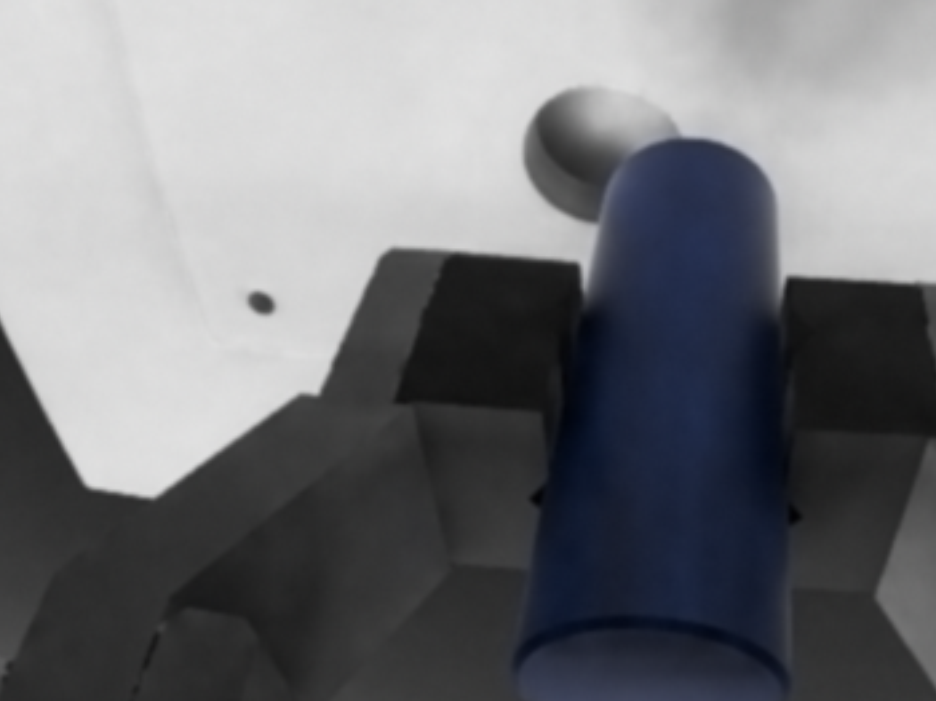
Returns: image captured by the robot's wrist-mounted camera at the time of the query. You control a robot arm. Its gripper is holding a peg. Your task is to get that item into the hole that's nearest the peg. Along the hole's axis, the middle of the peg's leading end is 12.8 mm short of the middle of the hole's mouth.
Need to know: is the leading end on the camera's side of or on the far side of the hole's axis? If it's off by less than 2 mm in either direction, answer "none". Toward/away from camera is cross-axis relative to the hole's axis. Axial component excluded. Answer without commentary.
Camera's side

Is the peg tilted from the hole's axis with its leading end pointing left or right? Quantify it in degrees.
Right, 1°

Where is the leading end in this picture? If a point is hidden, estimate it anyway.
(690, 210)

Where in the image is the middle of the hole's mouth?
(604, 157)

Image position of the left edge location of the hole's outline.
(523, 146)

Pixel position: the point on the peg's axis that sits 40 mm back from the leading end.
(659, 571)

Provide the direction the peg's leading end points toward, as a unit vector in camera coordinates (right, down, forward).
[0.05, -0.62, 0.78]

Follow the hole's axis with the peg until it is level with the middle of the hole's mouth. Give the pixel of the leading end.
(695, 141)

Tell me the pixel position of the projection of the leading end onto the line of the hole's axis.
(589, 227)

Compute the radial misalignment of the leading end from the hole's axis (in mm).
9.9 mm
